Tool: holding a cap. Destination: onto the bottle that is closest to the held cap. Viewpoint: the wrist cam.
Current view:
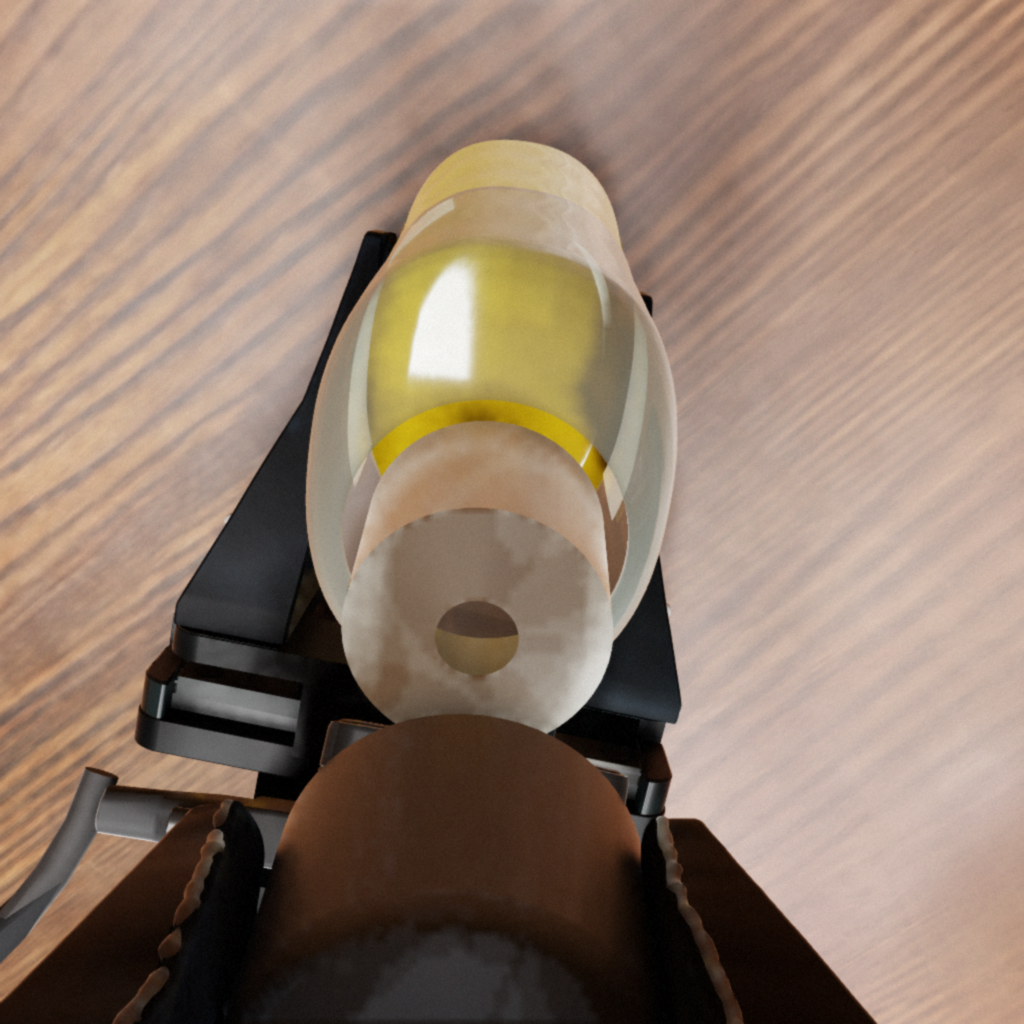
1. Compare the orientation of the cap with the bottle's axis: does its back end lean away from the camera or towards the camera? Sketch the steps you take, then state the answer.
If it were straight, the cap would be seen about 39° from end-on
It's seen about 34° from end-on
Its back end leans 39 - 34 = 5° towards the camera, so its leading end points away from the camera
Final answer: towards
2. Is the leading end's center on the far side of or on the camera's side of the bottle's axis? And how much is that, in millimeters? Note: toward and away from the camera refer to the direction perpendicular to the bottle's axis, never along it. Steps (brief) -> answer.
Leading end at (460, 881), bottle at (476, 638)
Gap along the axis ≈ 16.6 mm
Pushed straight on, it lands at (469, 771)
Its miss has a component of 133.2 px away from the camera
Scale that way ≈ 8.83 px/mm
Offset = 133.2 / 8.83 = 15.1 mm
Final answer: far side, 15.1 mm
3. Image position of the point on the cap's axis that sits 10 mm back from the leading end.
(455, 953)
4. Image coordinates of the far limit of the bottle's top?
(467, 755)
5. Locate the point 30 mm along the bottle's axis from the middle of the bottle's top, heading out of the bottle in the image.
(459, 835)
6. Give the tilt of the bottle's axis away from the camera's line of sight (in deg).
28°
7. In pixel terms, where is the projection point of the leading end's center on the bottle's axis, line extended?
(468, 733)
